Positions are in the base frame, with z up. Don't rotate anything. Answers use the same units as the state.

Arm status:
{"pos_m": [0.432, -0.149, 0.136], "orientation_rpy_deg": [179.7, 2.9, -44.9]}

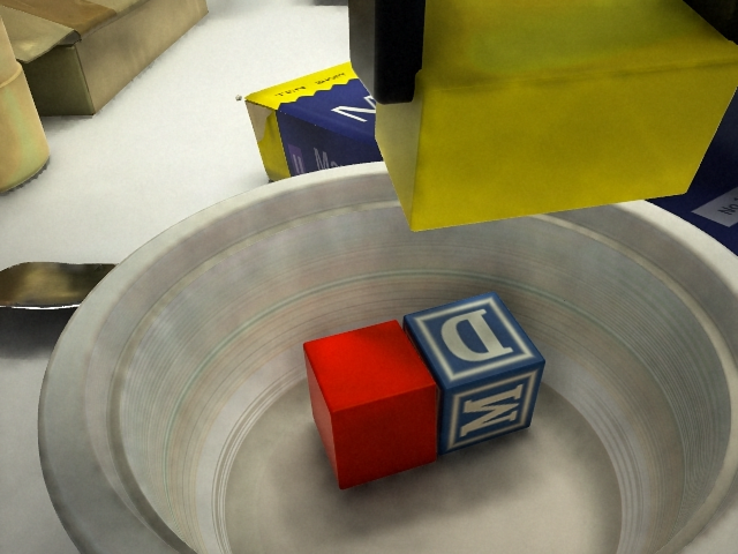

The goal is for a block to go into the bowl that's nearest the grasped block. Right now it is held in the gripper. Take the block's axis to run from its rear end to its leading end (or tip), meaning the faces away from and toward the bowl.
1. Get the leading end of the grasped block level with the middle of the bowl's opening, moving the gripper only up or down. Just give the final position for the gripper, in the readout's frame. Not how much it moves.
[0.432, -0.149, 0.104]

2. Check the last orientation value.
[179.7, 2.9, -44.9]

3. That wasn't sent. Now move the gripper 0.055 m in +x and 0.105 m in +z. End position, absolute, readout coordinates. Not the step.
[0.487, -0.149, 0.241]
